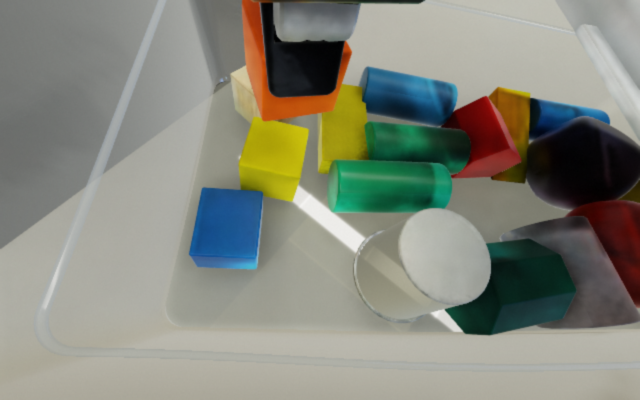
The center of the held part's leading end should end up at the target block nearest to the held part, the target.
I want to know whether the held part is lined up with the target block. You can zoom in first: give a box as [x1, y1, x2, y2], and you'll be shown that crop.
[190, 0, 390, 200]
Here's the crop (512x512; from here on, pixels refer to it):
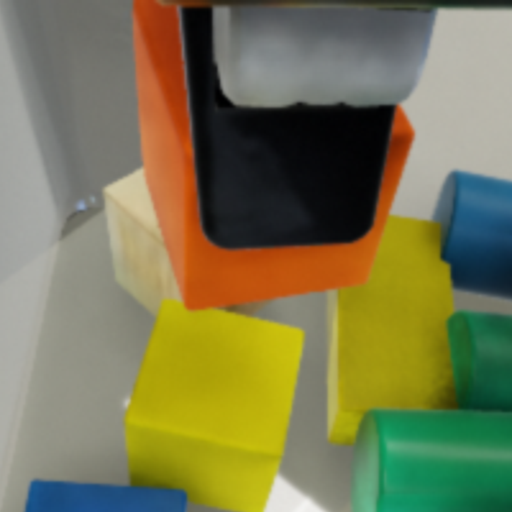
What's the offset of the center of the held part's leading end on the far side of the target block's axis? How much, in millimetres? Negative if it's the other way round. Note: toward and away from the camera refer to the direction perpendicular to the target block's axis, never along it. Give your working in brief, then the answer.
Bottom at (254, 232), target block at (219, 370)
Gap along the axis ≈ 27.6 mm
Pushed straight on, it lands at (243, 339)
Its miss has a component of 33.7 px farther from the camera
Scale that way ≈ 4.15 px/mm
Offset = 33.7 / 4.15 = 8.1 mm
=> 8.1
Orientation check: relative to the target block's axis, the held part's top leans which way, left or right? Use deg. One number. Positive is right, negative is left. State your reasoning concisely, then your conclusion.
Bottom at (254, 232)
10 mm back along its center line: (259, 181)
If it were straight, that would be at (259, 180)
The difference has a component of 0.2 px right
At about 6.73 px/mm, that's 0.2 / 6.73 = 0.0 mm
Its top leans asin(0.0 / 10) = 0° that way
=> 0
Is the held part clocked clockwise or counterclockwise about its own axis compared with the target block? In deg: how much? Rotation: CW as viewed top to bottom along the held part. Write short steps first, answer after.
Across its bottom, its midline runs from (162, 243) to (339, 222)
Matched to the target block, that would run from (162, 209) to (344, 254)
So it's rolled about 27° counterclockwise
=> 27° counterclockwise
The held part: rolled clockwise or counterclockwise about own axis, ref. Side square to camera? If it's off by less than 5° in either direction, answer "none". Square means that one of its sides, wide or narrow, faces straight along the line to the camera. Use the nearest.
Counterclockwise
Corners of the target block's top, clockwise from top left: (161, 293), (307, 326), (282, 454), (121, 420)
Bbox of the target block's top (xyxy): [121, 293, 307, 454]
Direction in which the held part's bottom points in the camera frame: [-0.18, 0.41, 0.90]
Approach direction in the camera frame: [-0.18, 0.41, 0.89]
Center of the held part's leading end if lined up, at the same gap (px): (225, 266)
